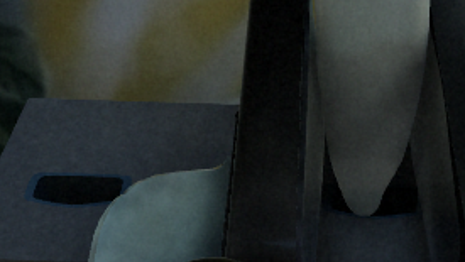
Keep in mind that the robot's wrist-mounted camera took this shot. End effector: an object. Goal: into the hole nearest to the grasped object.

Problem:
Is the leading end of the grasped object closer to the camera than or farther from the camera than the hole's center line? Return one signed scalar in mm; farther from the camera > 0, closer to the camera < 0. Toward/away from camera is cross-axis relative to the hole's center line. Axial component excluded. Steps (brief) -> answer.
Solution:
Leading end at (362, 206), hole at (375, 201)
Gap along the axis ≈ 0.8 mm
Pushed straight in, it lands at (362, 210)
Its miss has a component of 10.5 px closer to the camera
Scale that way ≈ 6.6 px/mm
Offset = 10.5 / 6.6 = 1.6 mm
Answer: -1.6

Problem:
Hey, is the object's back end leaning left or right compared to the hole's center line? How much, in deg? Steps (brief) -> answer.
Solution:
Leading end at (362, 206)
30 mm back along its center line: (371, 28)
If it were straight, that would be at (371, 33)
The difference has a component of 1.0 px left
At about 9.48 px/mm, that's 1.0 / 9.48 = 0.1 mm
Its back end leans asin(0.1 / 30) = 0° that way
Answer: 0°

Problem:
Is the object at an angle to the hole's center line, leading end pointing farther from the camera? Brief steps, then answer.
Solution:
If it were straight, the object would be seen about 35° from end-on
It's seen about 37° from end-on
Its back end leans 37 - 35 = 2° farther from the camera, so its leading end points closer to the camera
Answer: no

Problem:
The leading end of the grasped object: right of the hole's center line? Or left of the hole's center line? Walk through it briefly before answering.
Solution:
Leading end at (362, 206), hole at (375, 201)
Gap along the axis ≈ 0.8 mm
Pushed straight in, it lands at (362, 210)
Its miss has a component of 12.0 px left
Scale that way ≈ 7.7 px/mm
Offset = 12.0 / 7.7 = 1.6 mm
Answer: left
